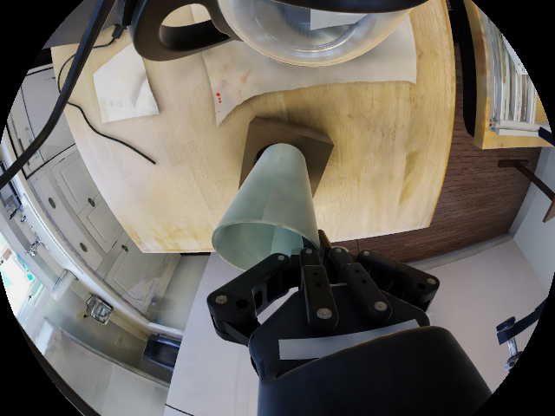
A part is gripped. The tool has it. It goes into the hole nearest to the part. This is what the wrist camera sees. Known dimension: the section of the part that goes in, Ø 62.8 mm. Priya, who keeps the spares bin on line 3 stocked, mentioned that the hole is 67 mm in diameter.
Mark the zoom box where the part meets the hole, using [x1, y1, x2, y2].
[200, 70, 400, 270]
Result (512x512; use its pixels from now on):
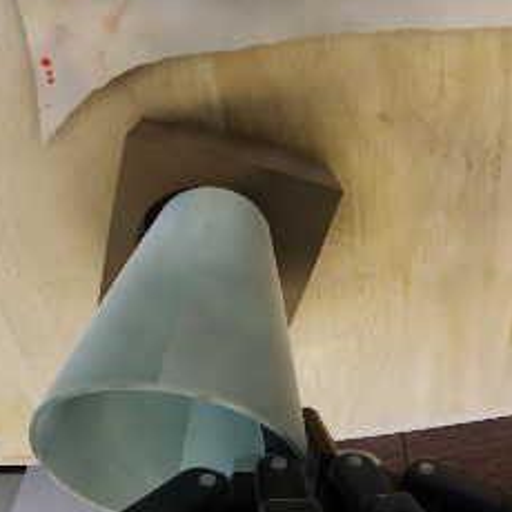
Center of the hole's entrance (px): [200, 249]
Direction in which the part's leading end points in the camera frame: [0.13, -0.73, 0.67]
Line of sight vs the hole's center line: 26°
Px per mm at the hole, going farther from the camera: 1.8
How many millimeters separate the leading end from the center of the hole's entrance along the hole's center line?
Hard to tell from this far: roughly 0 to 27 mm. A closer look would settle it.
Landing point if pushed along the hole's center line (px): [213, 226]
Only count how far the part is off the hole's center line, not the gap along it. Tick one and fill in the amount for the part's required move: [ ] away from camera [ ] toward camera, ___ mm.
Away from camera, 13.5 mm
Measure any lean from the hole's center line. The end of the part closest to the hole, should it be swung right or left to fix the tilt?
It should be swung left.
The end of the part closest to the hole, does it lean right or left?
It leans right.
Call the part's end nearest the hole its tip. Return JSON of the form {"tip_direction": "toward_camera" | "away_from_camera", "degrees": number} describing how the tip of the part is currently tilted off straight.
{"tip_direction": "toward_camera", "degrees": 10}
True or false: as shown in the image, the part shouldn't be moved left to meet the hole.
False
